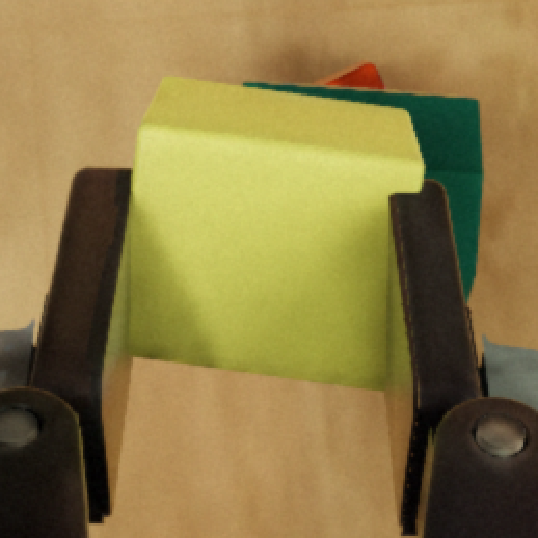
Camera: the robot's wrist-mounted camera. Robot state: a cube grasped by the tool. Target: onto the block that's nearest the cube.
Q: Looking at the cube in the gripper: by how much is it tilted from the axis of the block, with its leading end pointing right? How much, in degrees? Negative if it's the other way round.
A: -0.3

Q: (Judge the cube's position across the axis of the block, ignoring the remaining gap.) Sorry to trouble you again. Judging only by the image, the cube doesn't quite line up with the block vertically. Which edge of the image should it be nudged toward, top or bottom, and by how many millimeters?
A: Bottom, 5 mm

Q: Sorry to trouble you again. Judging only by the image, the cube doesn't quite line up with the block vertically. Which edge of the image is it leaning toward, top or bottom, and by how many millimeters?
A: Top, 5 mm

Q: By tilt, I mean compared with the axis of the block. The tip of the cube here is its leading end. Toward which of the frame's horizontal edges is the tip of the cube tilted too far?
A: Toward the top edge

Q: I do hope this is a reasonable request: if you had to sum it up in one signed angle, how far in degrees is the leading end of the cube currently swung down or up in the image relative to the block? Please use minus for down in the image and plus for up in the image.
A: +1.6°

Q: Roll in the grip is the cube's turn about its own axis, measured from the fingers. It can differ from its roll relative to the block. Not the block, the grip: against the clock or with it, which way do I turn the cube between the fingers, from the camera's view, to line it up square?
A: against

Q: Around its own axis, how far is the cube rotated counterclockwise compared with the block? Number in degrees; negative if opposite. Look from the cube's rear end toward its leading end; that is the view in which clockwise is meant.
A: -3.4

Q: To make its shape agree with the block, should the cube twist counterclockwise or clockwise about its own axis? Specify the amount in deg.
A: Counterclockwise, 3.4°

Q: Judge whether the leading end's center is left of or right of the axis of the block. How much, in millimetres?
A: Left, 13 mm

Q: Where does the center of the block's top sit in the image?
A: (356, 217)

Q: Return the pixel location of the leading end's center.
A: (270, 199)

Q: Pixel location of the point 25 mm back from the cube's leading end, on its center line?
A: (270, 228)

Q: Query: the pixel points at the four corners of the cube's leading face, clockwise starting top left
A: (163, 74), (409, 109), (377, 323), (134, 289)

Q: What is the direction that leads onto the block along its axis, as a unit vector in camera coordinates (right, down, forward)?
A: [0.02, -0.05, 1.00]

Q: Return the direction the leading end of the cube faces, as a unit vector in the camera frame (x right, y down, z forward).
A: [0.01, -0.08, 1.00]

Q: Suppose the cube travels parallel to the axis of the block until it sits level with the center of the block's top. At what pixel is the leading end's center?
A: (271, 184)
